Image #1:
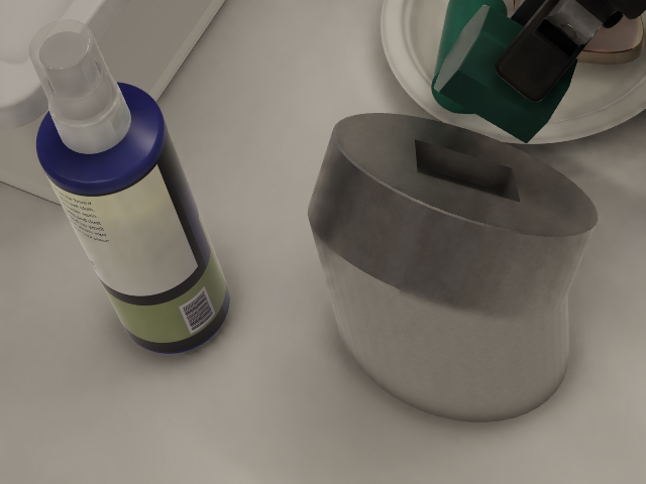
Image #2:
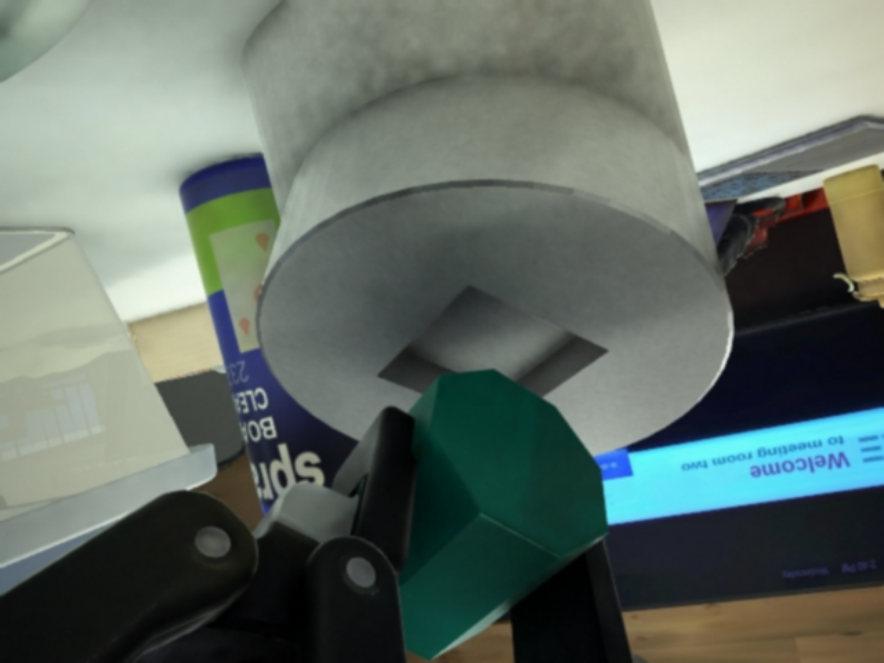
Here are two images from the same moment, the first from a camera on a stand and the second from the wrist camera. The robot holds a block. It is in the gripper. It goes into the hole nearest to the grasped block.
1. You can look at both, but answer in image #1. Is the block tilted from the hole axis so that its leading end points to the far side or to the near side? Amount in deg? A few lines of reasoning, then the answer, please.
If it were straight, the block would be seen about 74° from end-on
It's seen about 89° from end-on
Its rear end leans 89 - 74 = 15° to the far side, so its leading end points to the near side
So: Near side, 15°

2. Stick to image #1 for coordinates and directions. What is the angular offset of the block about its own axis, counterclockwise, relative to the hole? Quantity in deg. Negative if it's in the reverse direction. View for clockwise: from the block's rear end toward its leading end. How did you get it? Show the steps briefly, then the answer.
Across its leading end, its midline runs from [435, 90] to [523, 141]
Matched to the hole, that would run from [435, 89] to [523, 141]
So it's rolled about 0°
So: 0

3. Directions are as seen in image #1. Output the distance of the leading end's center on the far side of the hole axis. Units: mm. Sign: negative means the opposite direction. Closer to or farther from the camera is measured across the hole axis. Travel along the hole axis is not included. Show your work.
Image #1: leading end at [479, 115], hole at [466, 170]
Image #2: leading end at [469, 444], hole at [487, 364]
Let g be the gap along the axis, d the offset away from image #1's camera, and s the offset to the right in image #1
s ≈ -2.2 mm
In image #1 it looks 21.8 mm out along the axis: 0.95 g + 0.31 d = 21.8
In image #2 it looks -3.6 mm across the axis (right is positive): -0.72 d + 0.69 s = -3.6
Solving: g = 22.0 mm, d = 2.9 mm
So: 2.9
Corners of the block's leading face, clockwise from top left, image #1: [432, 87], [518, 138], [527, 144], [439, 92]
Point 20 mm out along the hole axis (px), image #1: [482, 124]
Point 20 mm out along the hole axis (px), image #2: [486, 437]
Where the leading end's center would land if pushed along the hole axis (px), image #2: [472, 362]
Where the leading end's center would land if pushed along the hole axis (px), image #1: [461, 166]
